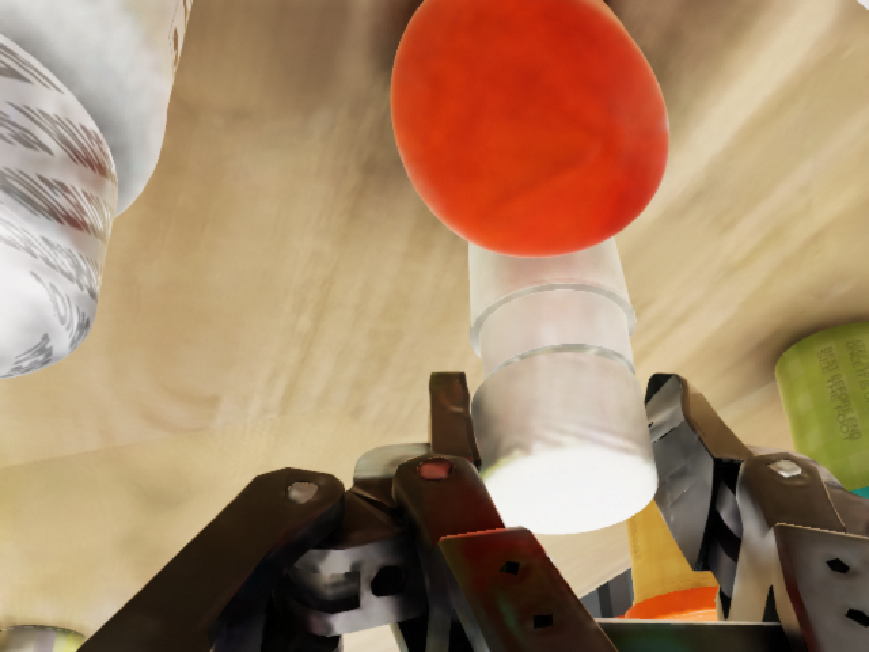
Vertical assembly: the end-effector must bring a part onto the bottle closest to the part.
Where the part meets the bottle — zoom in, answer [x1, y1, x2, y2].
[450, 260, 710, 520]
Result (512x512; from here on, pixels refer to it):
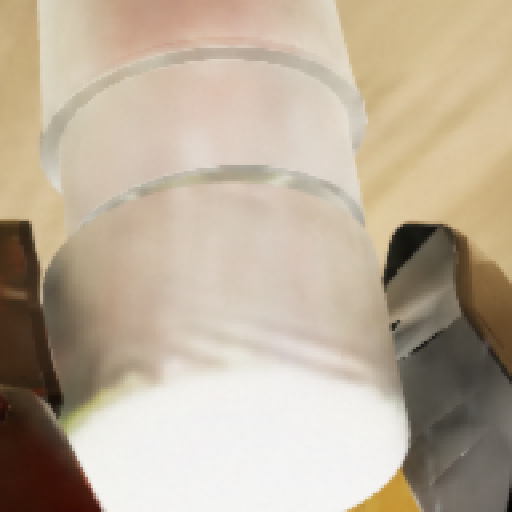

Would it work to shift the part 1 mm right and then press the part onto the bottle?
No. Swing the part's back end 5° farther from the camera, pivoting on its leading end. Then make that move, and slide it straight on.

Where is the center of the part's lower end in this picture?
(208, 284)

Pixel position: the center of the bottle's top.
(215, 247)

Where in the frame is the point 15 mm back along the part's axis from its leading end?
(226, 419)

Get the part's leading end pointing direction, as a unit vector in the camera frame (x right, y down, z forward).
[-0.02, -0.77, 0.63]

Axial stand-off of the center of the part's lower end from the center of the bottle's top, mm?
4 mm

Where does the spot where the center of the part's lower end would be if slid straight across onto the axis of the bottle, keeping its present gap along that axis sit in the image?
(219, 280)

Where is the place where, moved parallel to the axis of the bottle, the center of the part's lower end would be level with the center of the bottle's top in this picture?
(204, 250)

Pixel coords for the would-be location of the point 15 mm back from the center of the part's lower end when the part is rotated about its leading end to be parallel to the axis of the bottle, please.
(225, 425)
